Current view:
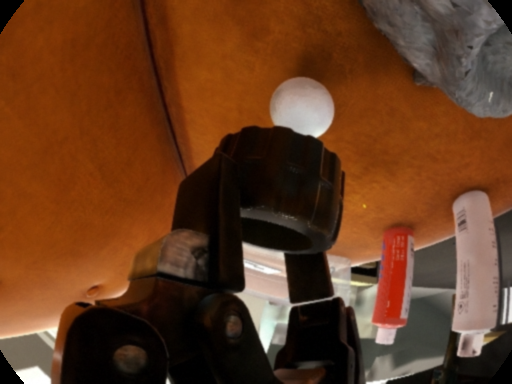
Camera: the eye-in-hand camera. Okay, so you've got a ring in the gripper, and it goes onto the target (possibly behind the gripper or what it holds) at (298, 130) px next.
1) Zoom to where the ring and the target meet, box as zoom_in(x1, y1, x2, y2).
zoom_in(180, 80, 400, 300)
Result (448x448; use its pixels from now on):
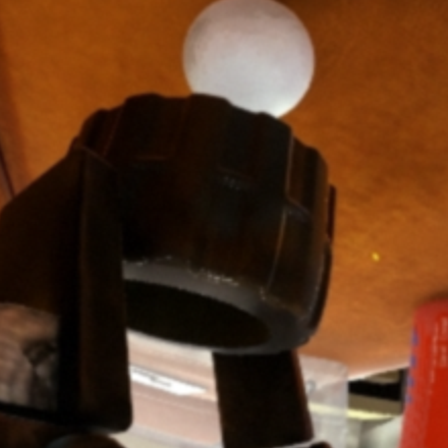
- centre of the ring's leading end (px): (200, 187)
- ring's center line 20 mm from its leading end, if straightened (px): (181, 266)
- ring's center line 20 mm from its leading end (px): (181, 266)
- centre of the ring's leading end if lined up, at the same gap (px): (226, 182)
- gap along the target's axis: 0.0254 m
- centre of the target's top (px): (241, 102)

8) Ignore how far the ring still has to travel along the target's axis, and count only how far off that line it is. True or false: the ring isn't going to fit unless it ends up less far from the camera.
True

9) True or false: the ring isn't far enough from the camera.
False
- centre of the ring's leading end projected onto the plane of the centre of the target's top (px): (217, 109)
